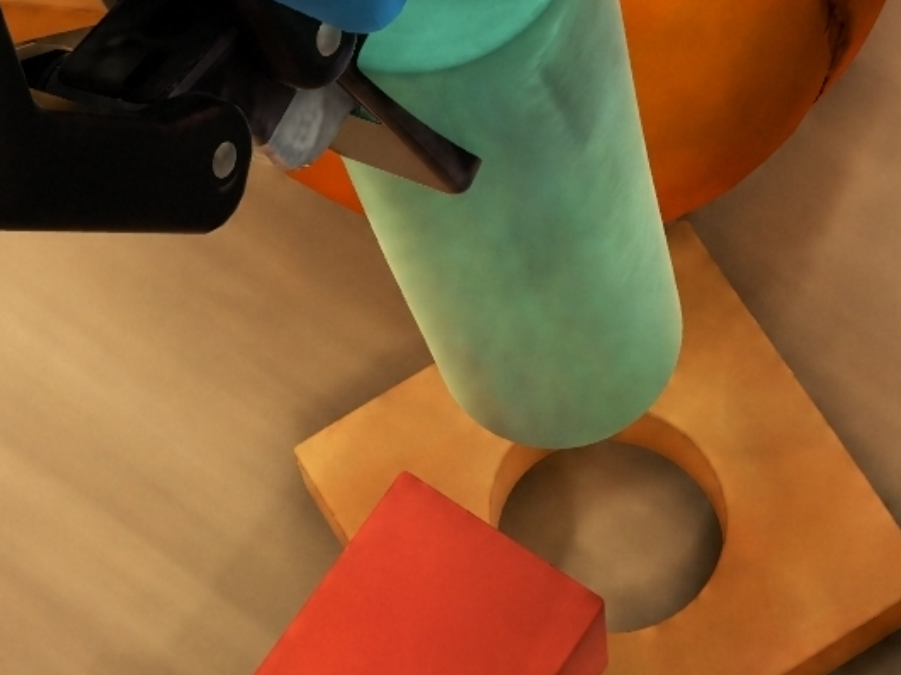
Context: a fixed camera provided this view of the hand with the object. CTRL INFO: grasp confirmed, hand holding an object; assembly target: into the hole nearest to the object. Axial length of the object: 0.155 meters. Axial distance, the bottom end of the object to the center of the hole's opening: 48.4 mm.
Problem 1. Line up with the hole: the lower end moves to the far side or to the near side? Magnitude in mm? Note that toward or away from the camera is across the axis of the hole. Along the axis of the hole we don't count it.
near side, 15.6 mm
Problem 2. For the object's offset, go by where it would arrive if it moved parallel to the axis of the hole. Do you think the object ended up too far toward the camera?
No
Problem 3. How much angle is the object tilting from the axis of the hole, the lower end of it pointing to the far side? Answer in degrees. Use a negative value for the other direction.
1
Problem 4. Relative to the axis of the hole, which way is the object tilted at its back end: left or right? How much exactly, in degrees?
left, 4°
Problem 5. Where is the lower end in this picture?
[558, 332]
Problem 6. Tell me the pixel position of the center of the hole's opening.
[605, 517]
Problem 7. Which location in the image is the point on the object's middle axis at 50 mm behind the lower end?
[524, 222]
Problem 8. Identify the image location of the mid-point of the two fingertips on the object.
[476, 41]
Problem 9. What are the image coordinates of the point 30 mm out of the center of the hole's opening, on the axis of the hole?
[602, 464]
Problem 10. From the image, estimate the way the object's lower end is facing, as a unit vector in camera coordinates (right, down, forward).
[0.15, 0.28, 0.95]
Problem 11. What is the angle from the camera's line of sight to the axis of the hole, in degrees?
16°
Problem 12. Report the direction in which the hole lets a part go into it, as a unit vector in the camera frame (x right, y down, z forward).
[0.08, 0.30, 0.95]
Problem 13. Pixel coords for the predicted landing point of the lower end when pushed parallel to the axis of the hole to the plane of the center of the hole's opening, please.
[567, 427]
